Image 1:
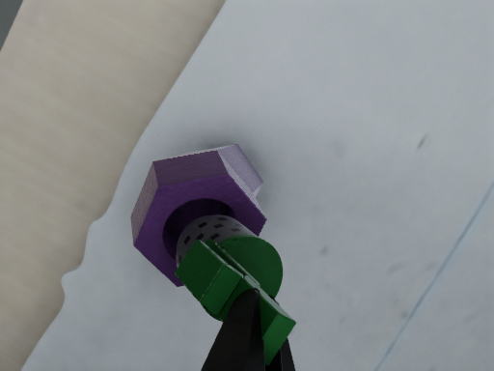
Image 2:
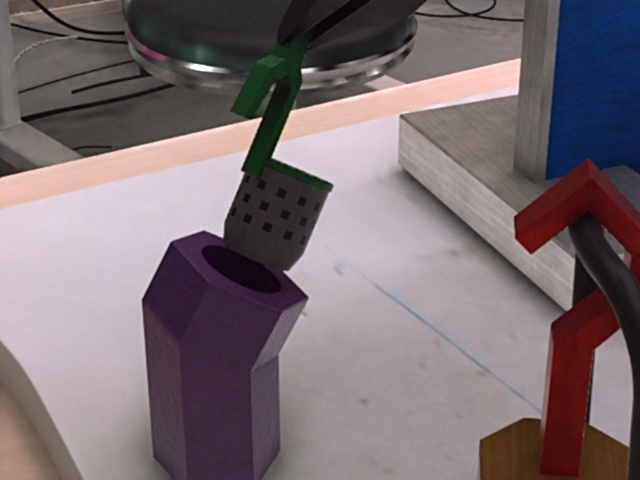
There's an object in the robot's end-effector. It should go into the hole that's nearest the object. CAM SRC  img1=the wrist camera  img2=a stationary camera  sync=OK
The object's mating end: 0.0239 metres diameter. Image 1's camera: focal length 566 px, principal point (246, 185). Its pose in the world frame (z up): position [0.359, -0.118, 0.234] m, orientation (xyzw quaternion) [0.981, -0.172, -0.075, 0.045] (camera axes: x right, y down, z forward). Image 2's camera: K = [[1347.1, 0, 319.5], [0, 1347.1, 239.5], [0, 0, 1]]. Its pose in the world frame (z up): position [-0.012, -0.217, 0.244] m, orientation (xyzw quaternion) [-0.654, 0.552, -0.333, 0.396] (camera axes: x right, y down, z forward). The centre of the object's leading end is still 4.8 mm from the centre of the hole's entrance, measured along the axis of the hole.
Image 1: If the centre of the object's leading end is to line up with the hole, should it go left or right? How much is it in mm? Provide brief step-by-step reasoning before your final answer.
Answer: Leading end at (207, 246), hole at (201, 233)
Gap along the axis ≈ 4.8 mm
Pushed straight in, it lands at (204, 238)
Its miss has a component of 1.4 px right
Scale that way ≈ 3.15 px/mm
Offset = 1.4 / 3.15 = 0.4 mm
Answer: 0.4 mm left

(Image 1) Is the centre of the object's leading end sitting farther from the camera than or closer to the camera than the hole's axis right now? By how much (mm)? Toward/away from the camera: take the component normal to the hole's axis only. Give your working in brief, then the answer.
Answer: Image 1: leading end at (207, 246), hole at (201, 233)
Image 2: leading end at (255, 257), hole at (241, 268)
Let g be the gap along the axis, d the offset away from image 1's camera, and s the offset to the right in image 1
s ≈ 0.4 mm
In image 1 it looks 4.2 mm out along the axis: 0.53 g + 0.85 d = 4.2
In image 2 it looks 4.6 mm out along the axis: 0.94 g - 0.04 d + 0.33 s = 4.6
Solving: g = 4.8 mm, d = 1.9 mm
Answer: 1.9 mm farther

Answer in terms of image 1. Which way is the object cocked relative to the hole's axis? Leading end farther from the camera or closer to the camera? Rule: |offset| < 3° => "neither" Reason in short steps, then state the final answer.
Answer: Leading end at (207, 246)
50 mm back along its center line: (280, 319)
If it were straight, that would be at (242, 357)
The difference has a component of 18.9 px closer to the camera
At about 3.21 px/mm, that's 18.9 / 3.21 = 5.9 mm
Its rear end leans asin(5.9 / 50) = 7° that way, so its leading end points farther from the camera
Answer: Farther

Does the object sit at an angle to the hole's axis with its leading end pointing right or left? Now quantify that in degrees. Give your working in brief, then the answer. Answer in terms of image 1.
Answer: Leading end at (207, 246)
50 mm back along its center line: (280, 319)
If it were straight, that would be at (242, 357)
The difference has a component of 46.7 px right
At about 4.26 px/mm, that's 46.7 / 4.26 = 11.0 mm
Its rear end leans asin(11.0 / 50) = 13° that way, so its leading end points left
Answer: 13° left
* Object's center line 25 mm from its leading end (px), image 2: (289, 175)
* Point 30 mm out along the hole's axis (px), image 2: (289, 177)
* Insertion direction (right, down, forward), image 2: [-0.45, 0.84, 0.29]
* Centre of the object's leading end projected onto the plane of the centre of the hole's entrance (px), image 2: (248, 272)
